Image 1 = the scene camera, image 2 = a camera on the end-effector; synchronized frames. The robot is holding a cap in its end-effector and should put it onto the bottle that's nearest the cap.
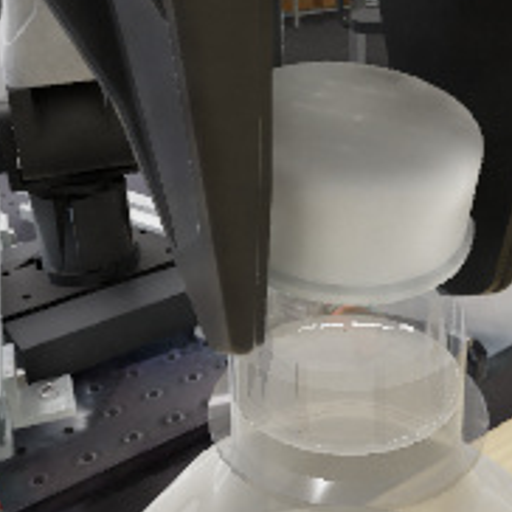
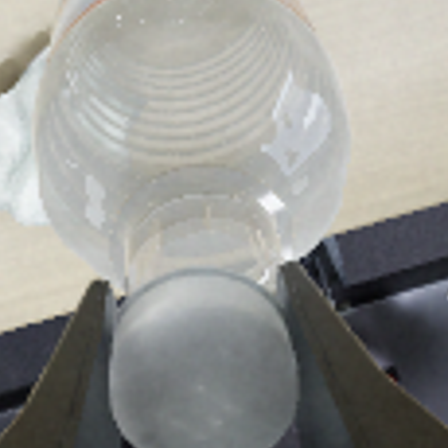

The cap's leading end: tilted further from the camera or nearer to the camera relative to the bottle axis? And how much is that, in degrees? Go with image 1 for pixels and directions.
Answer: 13 deg further
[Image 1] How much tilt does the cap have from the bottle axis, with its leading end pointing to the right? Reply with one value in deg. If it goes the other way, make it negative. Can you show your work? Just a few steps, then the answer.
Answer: Leading end at [337, 214]
10 mm back along its center line: [348, 134]
If it were straight, that would be at [336, 125]
The difference has a component of 11.1 px to the right
At about 9.84 px/mm, that's 11.1 / 9.84 = 1.1 mm
Its rear end leans asin(1.1 / 10) = 6° that way, so its leading end points to the left
=> -6
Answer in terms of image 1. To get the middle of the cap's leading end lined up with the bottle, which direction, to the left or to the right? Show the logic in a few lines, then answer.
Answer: Leading end at [337, 214], bottle at [345, 314]
Gap along the axis ≈ 8.9 mm
Pushed straight on, it lands at [337, 286]
Its miss has a component of 7.6 px to the left
Scale that way ≈ 9.18 px/mm
Offset = 7.6 / 9.18 = 0.8 mm
=> Right
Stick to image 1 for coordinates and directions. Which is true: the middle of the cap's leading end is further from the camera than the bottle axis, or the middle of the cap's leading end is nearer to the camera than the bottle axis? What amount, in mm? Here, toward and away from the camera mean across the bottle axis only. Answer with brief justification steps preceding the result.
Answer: Image 1: leading end at [337, 214], bottle at [345, 314]
Image 2: leading end at [201, 355], bottle at [206, 288]
Let g be the gap along the axis, d the offset away from image 1's camera, and s the offset to the right in image 1
s ≈ -0.8 mm
In image 1 it looks 10.8 mm out along the axis: 0.86 g + 0.52 d = 10.8
In image 2 it looks -2.0 mm across the axis (right is positive): -0.45 d - 0.89 s = -2.0
Solving: g = 8.9 mm, d = 6.0 mm
=> 6.0 mm further
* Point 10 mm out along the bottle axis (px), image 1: [345, 228]
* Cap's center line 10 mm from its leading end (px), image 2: [203, 386]
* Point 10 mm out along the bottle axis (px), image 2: [211, 328]
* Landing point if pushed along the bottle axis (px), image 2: [197, 319]
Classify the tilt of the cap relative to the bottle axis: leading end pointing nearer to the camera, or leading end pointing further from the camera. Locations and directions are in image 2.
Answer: Further
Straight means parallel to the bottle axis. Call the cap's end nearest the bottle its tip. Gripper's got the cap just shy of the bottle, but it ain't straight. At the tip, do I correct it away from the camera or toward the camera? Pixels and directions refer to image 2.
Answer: Toward
